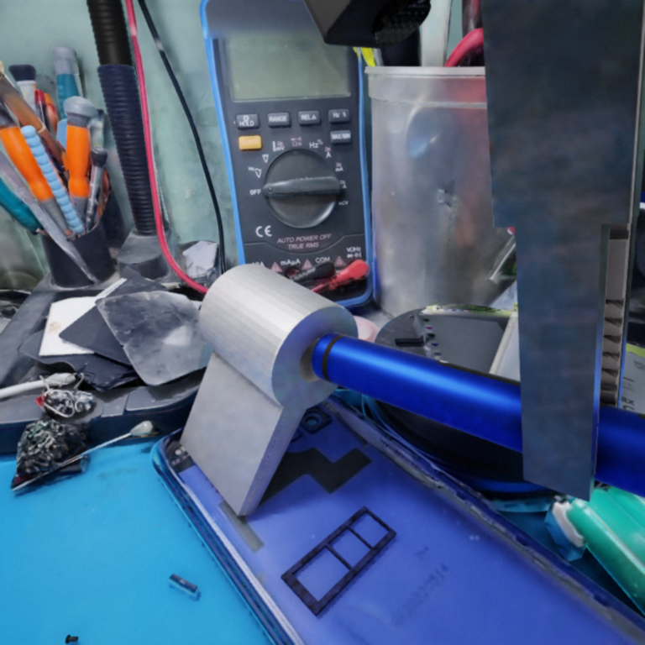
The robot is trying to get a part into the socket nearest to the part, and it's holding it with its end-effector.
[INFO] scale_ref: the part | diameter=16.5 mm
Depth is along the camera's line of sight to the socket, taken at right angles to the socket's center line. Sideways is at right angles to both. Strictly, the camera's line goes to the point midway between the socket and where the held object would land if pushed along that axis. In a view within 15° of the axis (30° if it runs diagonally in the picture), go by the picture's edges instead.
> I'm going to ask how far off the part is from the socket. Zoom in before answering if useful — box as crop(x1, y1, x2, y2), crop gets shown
crop(250, 250, 530, 530)
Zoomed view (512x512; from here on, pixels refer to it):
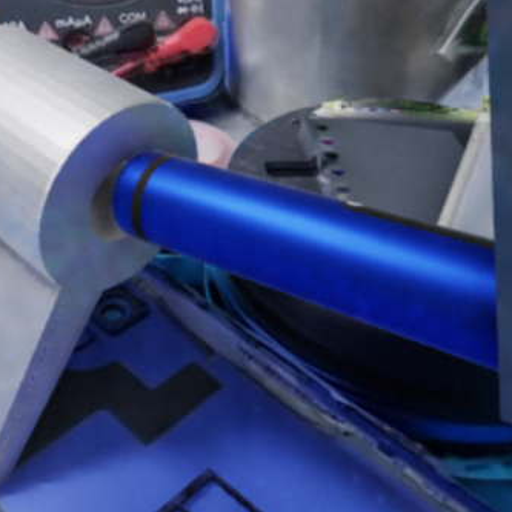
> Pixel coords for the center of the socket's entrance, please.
(124, 200)
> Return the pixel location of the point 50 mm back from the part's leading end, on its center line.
(396, 273)
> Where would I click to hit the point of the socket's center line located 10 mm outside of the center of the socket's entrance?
(161, 224)
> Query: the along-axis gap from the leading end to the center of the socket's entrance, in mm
2.2 mm
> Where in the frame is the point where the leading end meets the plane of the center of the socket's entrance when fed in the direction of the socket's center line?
(128, 186)
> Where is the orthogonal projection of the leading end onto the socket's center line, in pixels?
(132, 205)
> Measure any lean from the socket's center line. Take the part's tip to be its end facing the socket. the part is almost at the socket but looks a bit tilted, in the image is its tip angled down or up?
its tip is angled down.
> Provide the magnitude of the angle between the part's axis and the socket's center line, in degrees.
12 degrees
